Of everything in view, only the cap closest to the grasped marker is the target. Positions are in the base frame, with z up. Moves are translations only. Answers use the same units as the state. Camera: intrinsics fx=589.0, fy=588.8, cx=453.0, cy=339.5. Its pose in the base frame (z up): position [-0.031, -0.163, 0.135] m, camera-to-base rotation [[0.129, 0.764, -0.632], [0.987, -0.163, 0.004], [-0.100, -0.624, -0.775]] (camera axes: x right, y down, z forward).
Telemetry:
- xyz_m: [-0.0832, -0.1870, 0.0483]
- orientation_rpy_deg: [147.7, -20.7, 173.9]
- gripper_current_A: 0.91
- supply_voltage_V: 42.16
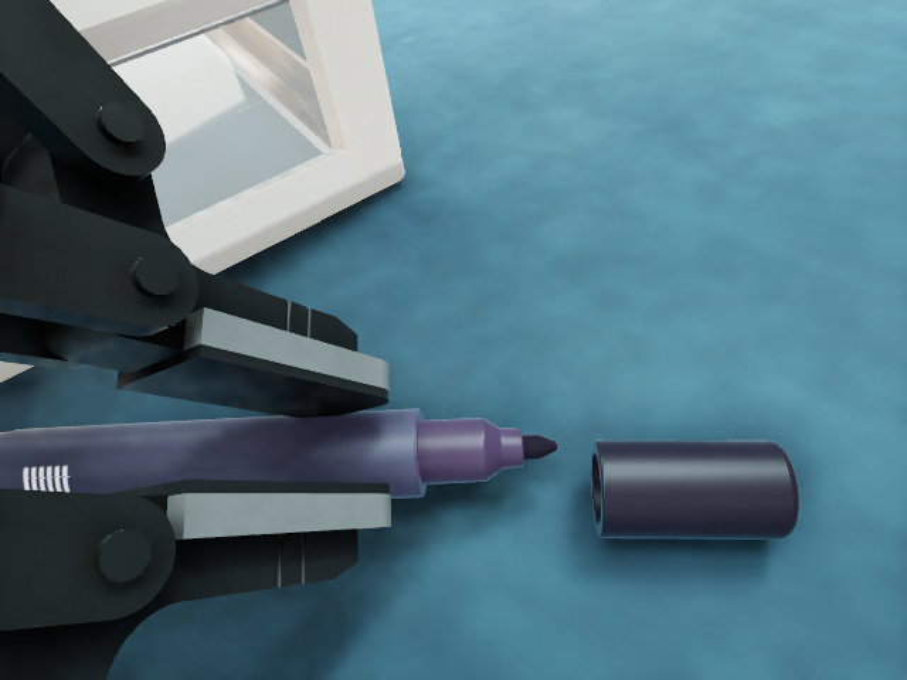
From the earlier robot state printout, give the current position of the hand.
[-0.0832, -0.1870, 0.0483]
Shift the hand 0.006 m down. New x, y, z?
[-0.0832, -0.1870, 0.0423]
